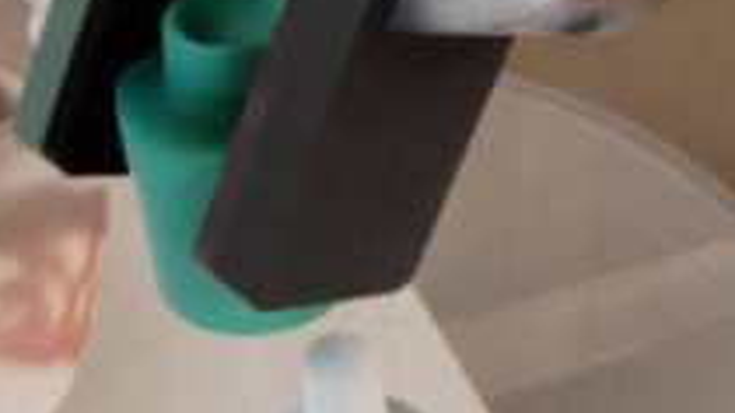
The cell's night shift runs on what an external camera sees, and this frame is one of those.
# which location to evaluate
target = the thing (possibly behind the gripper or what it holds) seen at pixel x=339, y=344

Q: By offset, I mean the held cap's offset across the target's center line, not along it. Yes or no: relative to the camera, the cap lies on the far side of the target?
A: Yes
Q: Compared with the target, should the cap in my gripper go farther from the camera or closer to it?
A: It should go closer to the camera.
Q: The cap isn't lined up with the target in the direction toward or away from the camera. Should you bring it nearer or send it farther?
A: Nearer
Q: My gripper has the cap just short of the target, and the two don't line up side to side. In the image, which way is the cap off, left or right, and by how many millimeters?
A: Left, 6.2 mm
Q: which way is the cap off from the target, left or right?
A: left
